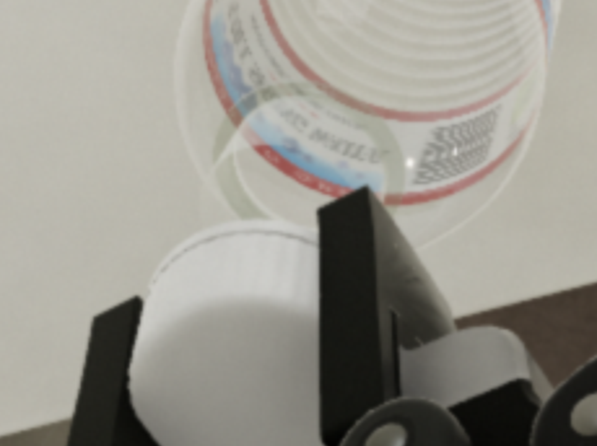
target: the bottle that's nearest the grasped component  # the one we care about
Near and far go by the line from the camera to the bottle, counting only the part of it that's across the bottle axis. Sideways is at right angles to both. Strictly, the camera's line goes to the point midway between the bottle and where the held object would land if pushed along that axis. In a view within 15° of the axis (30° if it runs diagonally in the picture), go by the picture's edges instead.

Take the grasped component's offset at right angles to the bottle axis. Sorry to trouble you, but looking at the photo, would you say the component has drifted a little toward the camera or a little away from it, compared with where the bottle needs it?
toward

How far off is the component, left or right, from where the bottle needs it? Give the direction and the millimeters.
3.5 mm right

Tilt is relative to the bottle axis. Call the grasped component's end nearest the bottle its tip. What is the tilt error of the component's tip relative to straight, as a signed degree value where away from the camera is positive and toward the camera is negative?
+7°

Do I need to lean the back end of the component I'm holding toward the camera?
No.

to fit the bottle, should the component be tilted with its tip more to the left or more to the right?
right

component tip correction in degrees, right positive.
11
